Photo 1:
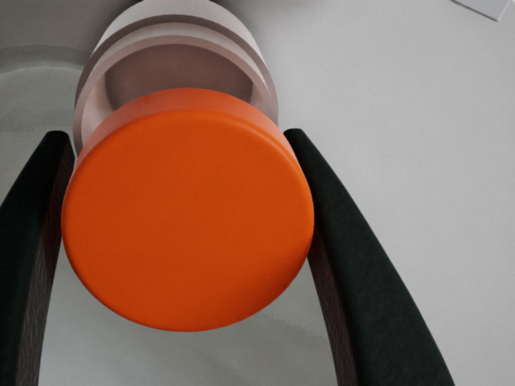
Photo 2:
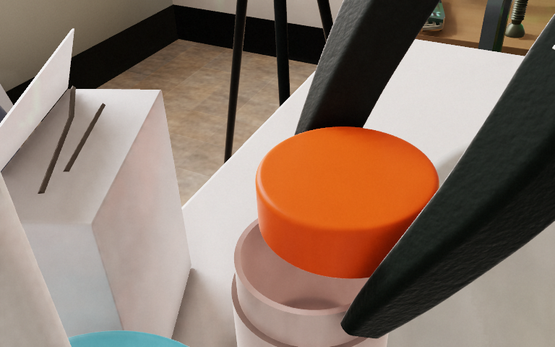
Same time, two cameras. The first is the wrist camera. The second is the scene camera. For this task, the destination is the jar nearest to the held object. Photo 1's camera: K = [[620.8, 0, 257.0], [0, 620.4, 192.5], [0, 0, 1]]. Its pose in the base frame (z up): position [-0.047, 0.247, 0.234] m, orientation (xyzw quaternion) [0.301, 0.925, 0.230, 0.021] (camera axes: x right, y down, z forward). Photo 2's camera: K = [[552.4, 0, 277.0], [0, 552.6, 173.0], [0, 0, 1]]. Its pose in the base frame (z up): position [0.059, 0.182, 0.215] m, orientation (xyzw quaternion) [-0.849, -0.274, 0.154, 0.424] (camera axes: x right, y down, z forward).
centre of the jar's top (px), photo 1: (177, 137)
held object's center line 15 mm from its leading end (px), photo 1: (190, 227)
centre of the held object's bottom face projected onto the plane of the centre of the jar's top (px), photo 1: (189, 180)
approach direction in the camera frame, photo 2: [0.03, 0.80, 0.59]
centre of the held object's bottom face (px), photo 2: (344, 216)
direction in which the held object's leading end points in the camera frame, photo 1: [-0.12, -0.43, 0.89]
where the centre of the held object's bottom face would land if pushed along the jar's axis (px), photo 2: (342, 239)
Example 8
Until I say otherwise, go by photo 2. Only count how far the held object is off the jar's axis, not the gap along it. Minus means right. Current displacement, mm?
-10 mm
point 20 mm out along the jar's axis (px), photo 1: (176, 170)
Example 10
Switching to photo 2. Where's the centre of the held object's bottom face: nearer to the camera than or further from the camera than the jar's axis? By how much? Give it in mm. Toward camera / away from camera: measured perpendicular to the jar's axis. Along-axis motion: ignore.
further, 7 mm
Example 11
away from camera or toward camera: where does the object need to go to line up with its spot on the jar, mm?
toward camera, 7 mm
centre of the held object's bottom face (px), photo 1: (189, 198)
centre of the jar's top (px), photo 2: (312, 252)
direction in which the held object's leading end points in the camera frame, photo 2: [0.04, 0.81, 0.58]
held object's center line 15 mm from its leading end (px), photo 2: (345, 178)
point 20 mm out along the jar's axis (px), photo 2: (312, 204)
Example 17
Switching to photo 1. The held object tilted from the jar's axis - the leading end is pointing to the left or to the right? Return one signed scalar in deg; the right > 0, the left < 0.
-1
